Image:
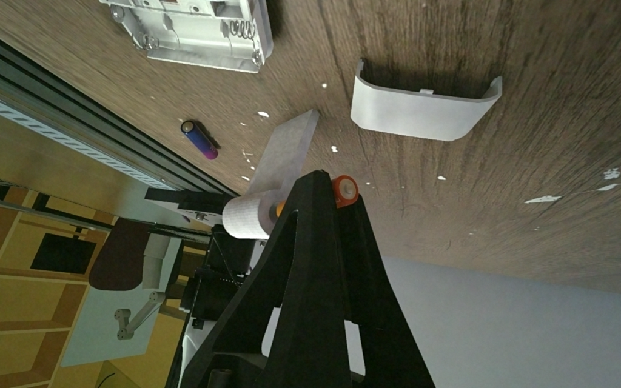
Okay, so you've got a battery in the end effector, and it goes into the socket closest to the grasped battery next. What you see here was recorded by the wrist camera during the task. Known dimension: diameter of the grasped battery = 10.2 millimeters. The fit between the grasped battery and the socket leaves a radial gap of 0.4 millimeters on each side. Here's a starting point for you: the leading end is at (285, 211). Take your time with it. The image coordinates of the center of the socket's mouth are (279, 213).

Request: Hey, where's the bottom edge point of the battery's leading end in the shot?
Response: (287, 223)
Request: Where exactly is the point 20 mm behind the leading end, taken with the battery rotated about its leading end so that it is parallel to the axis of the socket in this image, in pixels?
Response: (314, 209)
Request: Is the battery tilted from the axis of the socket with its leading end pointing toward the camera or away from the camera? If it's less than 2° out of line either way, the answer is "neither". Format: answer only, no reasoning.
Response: Away
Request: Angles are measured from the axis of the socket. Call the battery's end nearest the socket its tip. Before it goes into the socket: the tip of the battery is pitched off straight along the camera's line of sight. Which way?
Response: Away from the lens
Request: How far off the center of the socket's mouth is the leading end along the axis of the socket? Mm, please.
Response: 5 mm
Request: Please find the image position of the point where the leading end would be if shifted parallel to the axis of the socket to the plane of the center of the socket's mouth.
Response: (279, 212)
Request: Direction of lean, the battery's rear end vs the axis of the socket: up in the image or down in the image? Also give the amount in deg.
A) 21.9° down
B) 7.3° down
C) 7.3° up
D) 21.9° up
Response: C
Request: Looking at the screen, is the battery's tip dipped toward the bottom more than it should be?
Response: Yes
